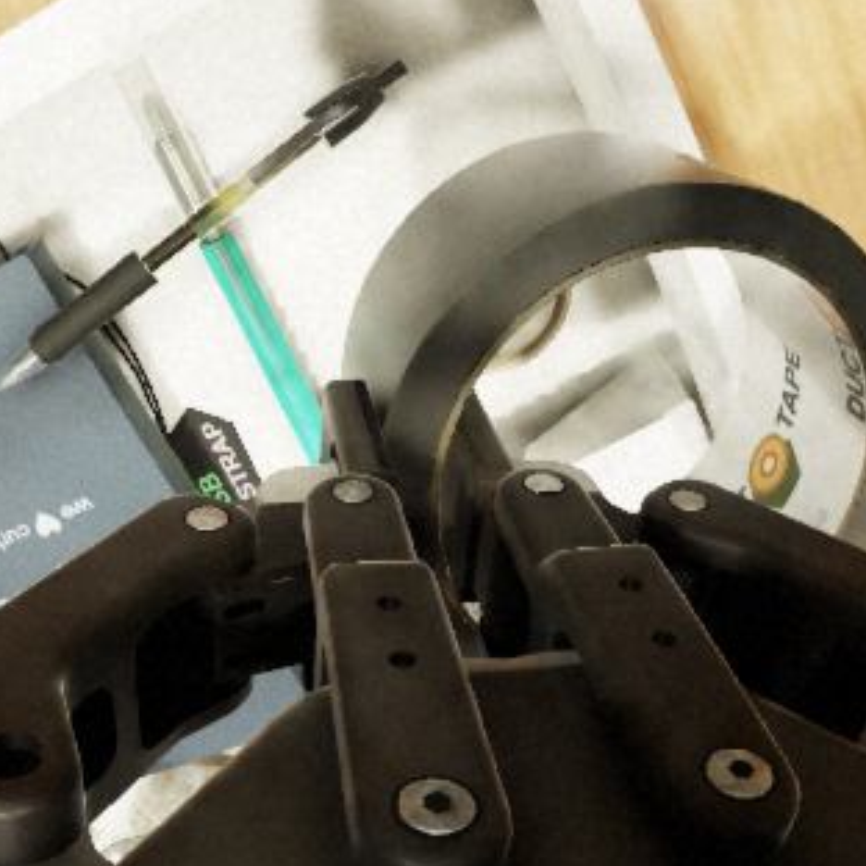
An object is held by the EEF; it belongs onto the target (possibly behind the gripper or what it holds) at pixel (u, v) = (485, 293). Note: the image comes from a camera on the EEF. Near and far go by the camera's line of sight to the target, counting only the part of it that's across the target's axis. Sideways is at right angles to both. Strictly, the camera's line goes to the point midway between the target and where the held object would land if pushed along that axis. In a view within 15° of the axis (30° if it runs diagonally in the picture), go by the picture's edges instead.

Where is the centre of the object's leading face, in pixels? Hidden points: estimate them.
(577,368)

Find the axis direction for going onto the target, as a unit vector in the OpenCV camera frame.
[0.09, -0.34, 0.94]

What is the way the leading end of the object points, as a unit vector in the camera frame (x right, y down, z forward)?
[-0.02, -0.31, 0.95]

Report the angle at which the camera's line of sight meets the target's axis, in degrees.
20.8

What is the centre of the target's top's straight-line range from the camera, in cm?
27.7 cm

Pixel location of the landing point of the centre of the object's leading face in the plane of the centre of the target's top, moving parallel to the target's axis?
(521,261)

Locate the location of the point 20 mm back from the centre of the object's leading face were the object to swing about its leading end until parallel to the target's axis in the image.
(599,411)

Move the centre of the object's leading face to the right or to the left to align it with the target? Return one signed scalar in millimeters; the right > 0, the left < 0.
-12.5

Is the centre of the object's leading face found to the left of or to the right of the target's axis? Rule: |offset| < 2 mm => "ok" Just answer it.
Right

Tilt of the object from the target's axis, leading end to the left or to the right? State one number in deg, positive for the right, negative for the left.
-6.2

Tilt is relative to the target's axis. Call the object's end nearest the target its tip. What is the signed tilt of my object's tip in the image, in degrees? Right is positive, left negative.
-6.2°

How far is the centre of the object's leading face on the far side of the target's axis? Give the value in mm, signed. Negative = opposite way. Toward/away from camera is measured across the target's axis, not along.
-3.9

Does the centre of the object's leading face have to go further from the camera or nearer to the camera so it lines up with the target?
Further
